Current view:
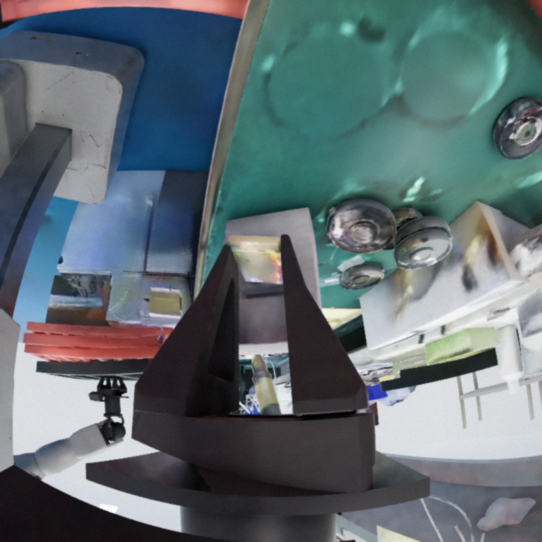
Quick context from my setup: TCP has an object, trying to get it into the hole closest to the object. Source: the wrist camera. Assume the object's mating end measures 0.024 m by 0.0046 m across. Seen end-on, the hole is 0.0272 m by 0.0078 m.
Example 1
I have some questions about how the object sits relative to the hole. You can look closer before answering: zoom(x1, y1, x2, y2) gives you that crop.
zoom(210, 210, 330, 330)
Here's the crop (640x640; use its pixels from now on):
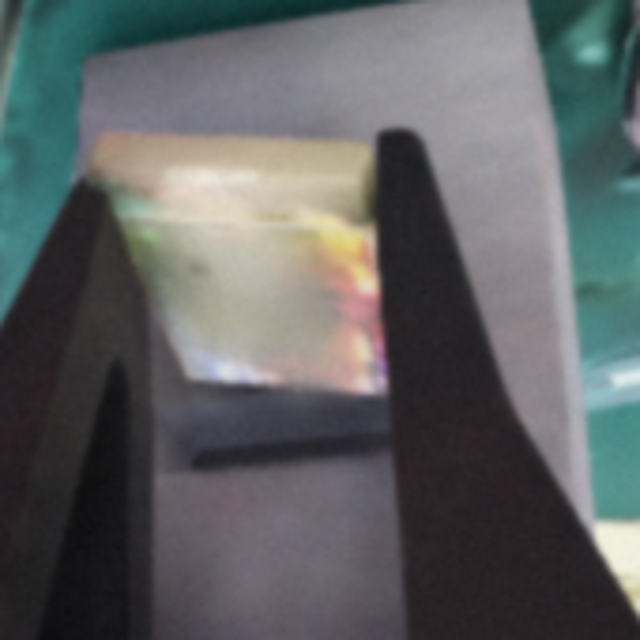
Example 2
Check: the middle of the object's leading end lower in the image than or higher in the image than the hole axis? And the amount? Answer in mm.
higher, 3 mm
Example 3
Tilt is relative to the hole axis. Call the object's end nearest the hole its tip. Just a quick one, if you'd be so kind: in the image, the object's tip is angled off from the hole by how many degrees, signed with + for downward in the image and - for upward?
+8°
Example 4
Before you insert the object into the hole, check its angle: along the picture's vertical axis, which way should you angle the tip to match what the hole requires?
Up
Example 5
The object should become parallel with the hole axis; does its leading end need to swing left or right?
right
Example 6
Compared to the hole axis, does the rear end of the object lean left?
no
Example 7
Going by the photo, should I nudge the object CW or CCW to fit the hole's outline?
Nudge it 11° CCW.
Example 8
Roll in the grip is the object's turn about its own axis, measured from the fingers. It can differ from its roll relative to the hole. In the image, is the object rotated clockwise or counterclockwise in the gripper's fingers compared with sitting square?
clockwise
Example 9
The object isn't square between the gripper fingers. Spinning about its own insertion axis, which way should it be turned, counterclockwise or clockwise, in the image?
counterclockwise
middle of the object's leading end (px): x=306, y=372
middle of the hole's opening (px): x=275, y=427
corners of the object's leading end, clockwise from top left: x=198, y=344, x=430, y=362, x=421, y=403, x=186, y=382
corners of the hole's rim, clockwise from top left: x=150, y=406, x=404, y=377, x=407, y=449, x=148, y=476
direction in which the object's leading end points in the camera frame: [0.19, 0.55, 0.81]
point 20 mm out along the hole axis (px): x=215, y=347
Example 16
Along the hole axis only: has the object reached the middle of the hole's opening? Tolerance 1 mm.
no
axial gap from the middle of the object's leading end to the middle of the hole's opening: 7 mm
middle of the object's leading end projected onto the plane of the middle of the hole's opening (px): x=323, y=398
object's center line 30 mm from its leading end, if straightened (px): x=212, y=226
